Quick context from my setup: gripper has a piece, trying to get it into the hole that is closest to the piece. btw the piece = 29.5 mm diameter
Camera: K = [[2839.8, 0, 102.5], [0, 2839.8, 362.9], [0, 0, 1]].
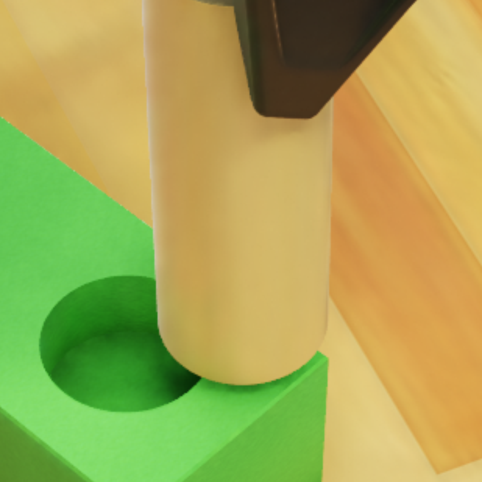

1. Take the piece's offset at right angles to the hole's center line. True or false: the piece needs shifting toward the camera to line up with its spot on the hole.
True

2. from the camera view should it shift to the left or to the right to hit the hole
to the left

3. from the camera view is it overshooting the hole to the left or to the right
to the right

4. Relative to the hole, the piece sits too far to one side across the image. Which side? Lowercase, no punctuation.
right
